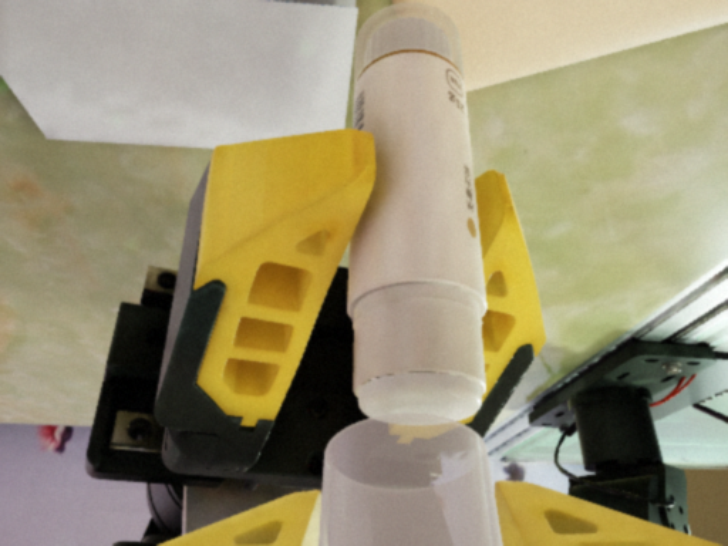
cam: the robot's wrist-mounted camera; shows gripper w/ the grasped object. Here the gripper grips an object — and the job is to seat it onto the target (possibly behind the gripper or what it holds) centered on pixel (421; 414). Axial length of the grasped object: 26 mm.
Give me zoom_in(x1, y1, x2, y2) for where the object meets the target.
zoom_in(290, 306, 530, 546)
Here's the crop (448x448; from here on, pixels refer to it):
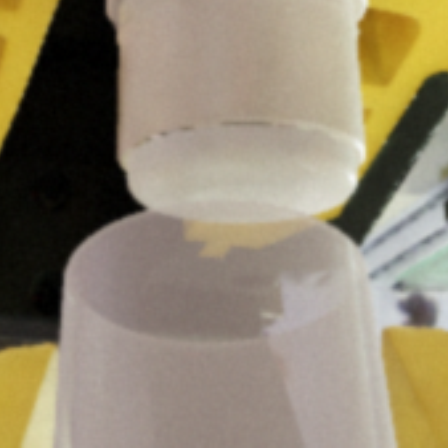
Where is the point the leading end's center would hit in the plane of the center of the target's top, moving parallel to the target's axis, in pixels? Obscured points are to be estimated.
x=211, y=194
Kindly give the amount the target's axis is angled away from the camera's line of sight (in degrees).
74
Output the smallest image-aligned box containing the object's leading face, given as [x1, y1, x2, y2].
[64, 198, 366, 345]
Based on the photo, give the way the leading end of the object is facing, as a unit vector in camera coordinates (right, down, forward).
[0.00, -0.71, 0.70]
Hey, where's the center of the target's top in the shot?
x=244, y=202
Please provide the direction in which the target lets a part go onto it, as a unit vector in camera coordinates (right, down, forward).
[-0.01, -0.87, 0.49]
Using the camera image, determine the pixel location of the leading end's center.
x=214, y=279
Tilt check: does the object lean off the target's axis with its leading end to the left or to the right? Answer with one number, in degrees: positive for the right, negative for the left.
-1
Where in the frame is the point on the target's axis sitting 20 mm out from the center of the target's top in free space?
x=257, y=447
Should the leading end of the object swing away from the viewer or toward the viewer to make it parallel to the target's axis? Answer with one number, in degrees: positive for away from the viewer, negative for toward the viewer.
-15
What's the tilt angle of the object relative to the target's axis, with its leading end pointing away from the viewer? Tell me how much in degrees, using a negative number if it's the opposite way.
15
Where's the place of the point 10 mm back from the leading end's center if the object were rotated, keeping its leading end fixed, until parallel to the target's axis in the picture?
x=219, y=407
